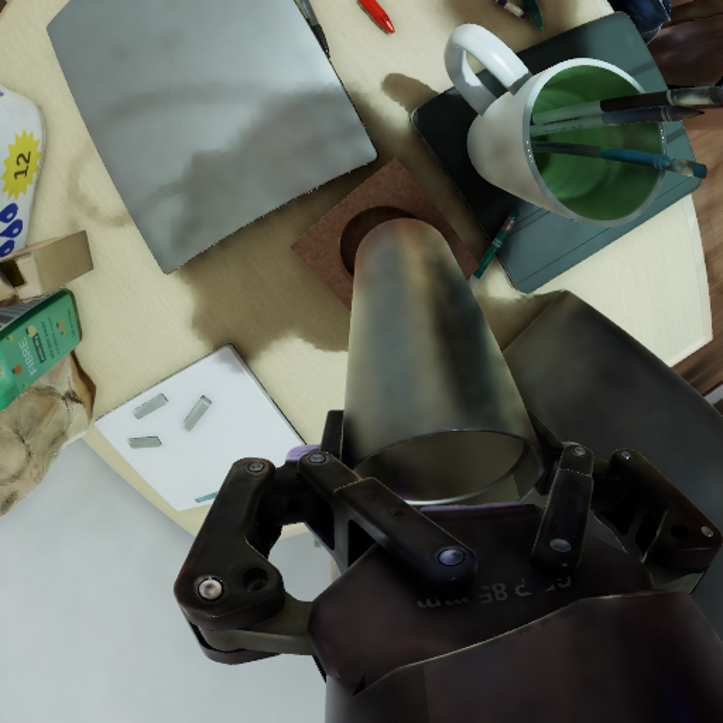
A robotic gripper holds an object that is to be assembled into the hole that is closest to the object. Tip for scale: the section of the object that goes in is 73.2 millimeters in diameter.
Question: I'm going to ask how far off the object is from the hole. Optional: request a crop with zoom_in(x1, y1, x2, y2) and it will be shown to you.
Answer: zoom_in(280, 110, 670, 500)
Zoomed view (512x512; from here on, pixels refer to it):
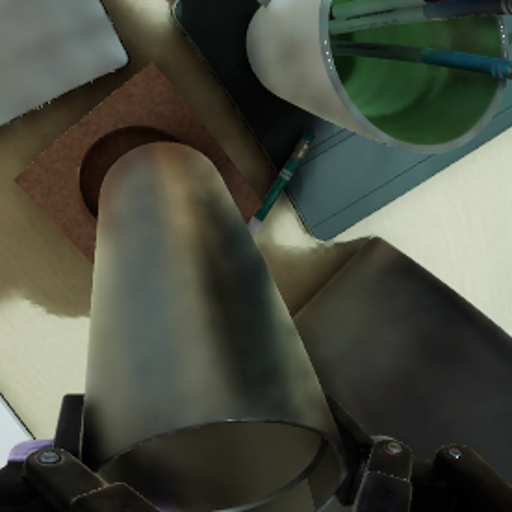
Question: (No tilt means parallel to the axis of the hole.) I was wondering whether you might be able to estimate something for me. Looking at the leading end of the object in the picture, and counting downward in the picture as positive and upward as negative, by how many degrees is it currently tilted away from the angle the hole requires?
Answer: -11°
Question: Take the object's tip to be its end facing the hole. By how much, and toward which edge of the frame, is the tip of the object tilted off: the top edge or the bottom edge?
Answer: 11° toward the top edge
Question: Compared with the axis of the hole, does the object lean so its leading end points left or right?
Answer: left
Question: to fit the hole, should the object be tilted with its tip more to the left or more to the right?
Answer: right
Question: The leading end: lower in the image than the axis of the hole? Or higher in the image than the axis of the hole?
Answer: lower
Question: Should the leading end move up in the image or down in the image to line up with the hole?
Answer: up
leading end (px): (162, 199)
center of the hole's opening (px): (138, 187)
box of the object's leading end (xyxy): [100, 141, 223, 251]
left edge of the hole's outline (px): (75, 186)
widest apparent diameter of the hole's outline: 125 px
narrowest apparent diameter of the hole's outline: 119 px
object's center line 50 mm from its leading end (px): (171, 243)
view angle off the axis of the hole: 14 degrees
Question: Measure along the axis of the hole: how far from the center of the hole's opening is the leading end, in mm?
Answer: Hard to tell when looking along the axis: about 8 to 39 mm. A look from the side would settle it.
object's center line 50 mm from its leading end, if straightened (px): (166, 225)
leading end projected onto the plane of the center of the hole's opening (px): (161, 193)
